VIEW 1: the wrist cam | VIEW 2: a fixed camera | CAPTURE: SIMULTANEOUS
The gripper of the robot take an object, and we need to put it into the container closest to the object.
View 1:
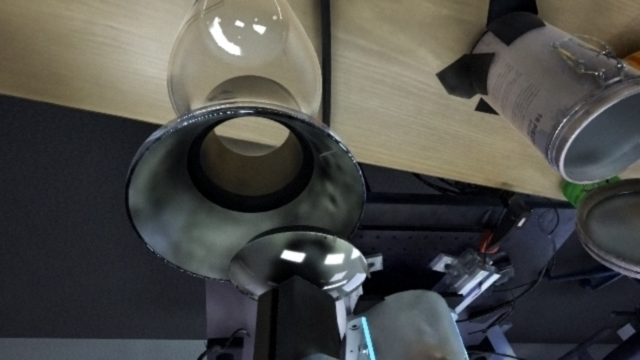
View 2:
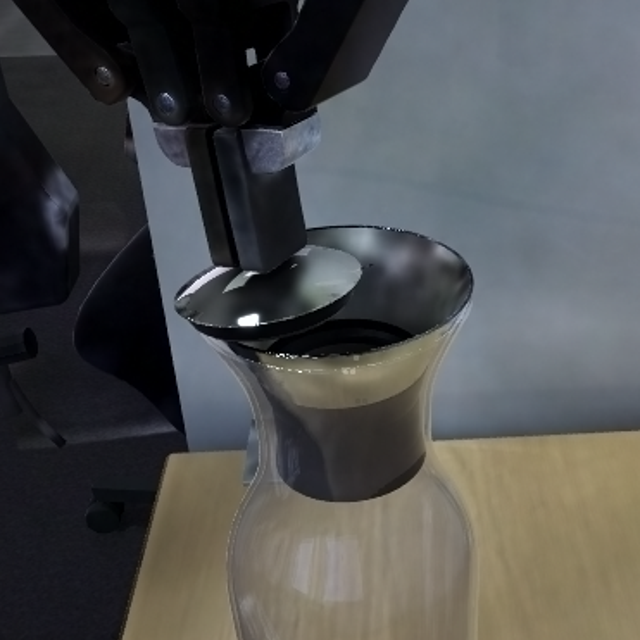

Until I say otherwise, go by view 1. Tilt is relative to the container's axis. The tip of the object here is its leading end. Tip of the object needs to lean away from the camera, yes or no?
Yes
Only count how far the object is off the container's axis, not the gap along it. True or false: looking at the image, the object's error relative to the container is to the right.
True
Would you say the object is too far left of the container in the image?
No
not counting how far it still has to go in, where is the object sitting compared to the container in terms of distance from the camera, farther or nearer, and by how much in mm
farther, 21.2 mm
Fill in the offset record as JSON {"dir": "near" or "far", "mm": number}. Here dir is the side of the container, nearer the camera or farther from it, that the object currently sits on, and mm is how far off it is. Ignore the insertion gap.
{"dir": "far", "mm": 21.2}
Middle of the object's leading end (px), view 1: [298, 258]
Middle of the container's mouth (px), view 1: [251, 213]
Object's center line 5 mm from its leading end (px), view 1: [298, 269]
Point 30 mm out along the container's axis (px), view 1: [252, 285]
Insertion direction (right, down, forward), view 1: [-0.16, -0.62, 0.77]
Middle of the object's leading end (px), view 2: [273, 307]
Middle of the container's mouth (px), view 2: [334, 285]
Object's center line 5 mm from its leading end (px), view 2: [270, 291]
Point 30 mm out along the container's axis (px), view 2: [326, 190]
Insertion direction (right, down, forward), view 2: [0.00, 0.84, 0.54]
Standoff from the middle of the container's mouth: 5.4 mm
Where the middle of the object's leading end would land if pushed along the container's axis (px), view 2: [275, 324]
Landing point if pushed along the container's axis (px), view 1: [297, 248]
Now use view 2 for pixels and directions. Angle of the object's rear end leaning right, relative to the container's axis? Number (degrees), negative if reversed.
-6
